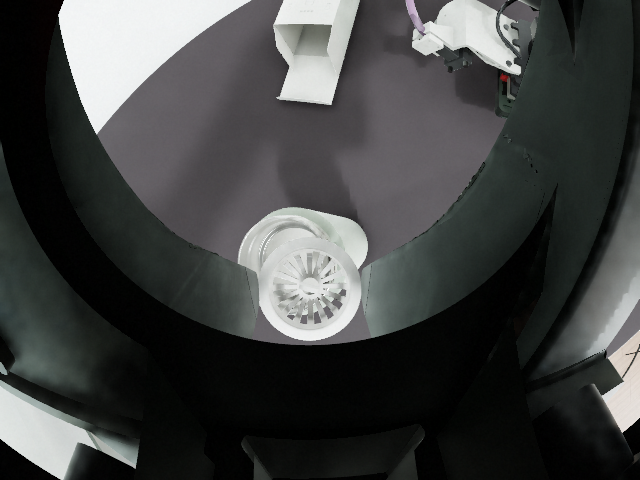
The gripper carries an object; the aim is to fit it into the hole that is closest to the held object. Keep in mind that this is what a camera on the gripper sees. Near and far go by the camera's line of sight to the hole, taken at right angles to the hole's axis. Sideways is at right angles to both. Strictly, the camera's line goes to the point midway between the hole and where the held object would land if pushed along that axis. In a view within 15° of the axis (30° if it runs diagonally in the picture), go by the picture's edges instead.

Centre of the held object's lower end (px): (310, 286)
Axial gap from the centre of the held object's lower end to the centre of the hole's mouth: 6.6 mm
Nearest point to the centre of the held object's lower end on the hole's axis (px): (276, 268)
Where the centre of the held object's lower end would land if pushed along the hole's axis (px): (313, 283)
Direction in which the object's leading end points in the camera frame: [-0.01, 0.07, 1.00]
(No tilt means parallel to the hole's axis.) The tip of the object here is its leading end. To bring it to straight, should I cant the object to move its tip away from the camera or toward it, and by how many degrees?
Tip toward the camera, 16°
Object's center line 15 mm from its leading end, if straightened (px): (300, 293)
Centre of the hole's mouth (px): (281, 266)
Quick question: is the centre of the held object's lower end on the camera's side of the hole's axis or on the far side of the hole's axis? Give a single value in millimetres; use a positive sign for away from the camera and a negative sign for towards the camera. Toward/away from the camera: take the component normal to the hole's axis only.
-11.3
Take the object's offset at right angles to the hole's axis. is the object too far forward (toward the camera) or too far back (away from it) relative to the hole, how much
too far forward, 11.3 mm
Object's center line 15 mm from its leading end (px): (309, 289)
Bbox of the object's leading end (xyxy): [276, 252, 343, 318]
